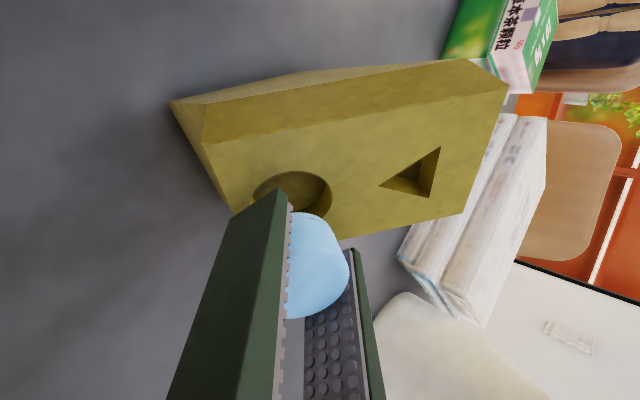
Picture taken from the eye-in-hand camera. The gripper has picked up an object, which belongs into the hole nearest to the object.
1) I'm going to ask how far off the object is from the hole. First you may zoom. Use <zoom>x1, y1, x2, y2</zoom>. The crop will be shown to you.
<zoom>190, 100, 420, 330</zoom>
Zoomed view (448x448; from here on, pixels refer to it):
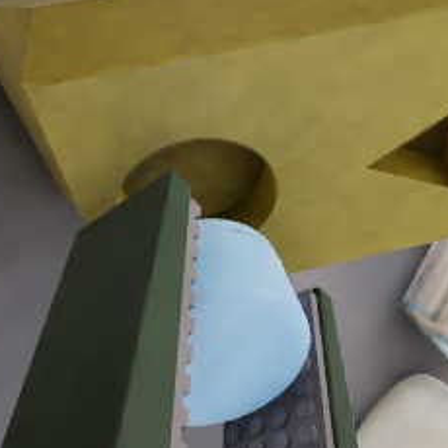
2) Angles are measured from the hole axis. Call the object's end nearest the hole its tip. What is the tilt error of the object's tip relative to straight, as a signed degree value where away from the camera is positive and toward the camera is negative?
+11°
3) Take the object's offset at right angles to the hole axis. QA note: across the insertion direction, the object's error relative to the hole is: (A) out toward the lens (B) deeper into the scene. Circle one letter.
B
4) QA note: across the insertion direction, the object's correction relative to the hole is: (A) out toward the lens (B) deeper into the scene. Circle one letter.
A
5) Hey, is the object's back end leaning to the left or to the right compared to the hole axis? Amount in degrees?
5 deg right
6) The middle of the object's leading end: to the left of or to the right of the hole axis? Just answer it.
Left
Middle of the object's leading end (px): (198, 288)
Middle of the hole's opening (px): (199, 202)
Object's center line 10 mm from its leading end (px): (210, 326)
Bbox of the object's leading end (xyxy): [112, 217, 279, 349]
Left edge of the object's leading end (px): (113, 309)
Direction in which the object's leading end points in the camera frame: [-0.27, -0.52, 0.81]
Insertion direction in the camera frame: [-0.20, -0.68, 0.71]
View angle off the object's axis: 42 deg
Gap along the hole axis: 16.9 mm
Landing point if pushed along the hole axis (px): (188, 223)
